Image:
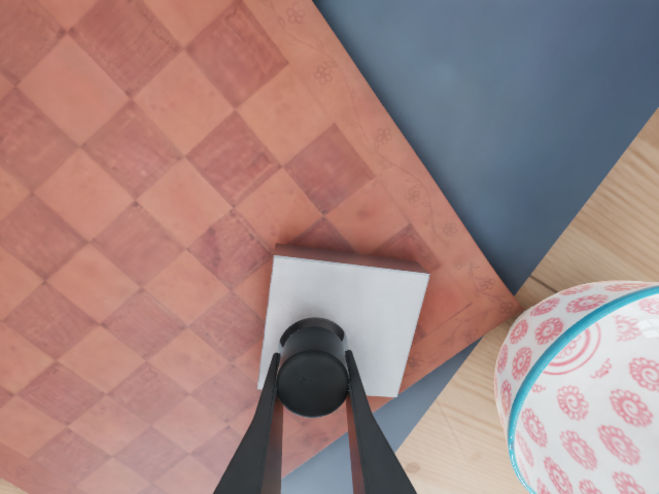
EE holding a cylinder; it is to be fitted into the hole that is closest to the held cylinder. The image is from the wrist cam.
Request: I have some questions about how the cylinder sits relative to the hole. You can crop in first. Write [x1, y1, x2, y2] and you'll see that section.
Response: [250, 290, 370, 410]
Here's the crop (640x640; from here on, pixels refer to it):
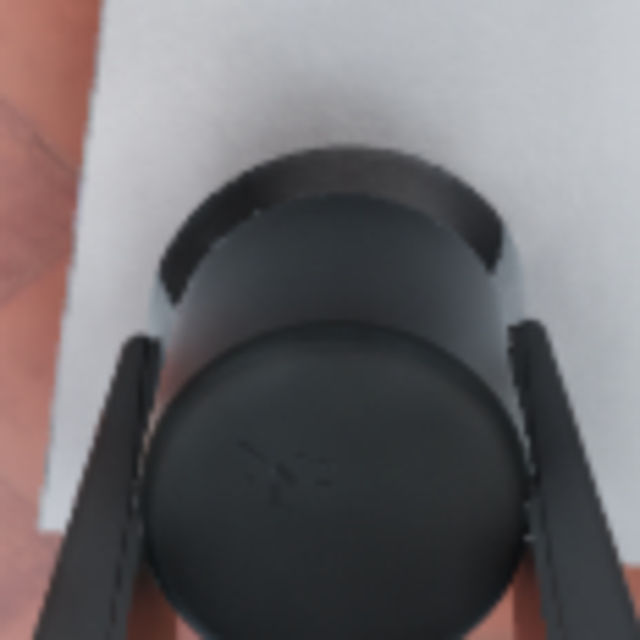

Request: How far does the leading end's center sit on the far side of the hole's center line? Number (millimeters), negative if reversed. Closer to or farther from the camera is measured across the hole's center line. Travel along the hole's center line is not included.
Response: 0.2

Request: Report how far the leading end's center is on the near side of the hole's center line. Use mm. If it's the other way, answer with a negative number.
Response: -0.2

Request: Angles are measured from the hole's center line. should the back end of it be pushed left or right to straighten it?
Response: right

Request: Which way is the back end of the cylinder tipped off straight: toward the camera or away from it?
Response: The back end is tipped toward the camera.

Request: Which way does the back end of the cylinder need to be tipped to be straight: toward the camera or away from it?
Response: The back end needs to be tipped away from the camera.

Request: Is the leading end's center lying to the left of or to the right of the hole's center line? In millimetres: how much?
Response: Left, 0.2 mm
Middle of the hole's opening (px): [339, 314]
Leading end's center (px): [341, 347]
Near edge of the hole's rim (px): [321, 147]
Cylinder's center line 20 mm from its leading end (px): [336, 484]
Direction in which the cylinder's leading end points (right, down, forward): [-0.03, -0.19, 0.98]
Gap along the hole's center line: 4.5 mm
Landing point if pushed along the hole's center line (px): [338, 317]
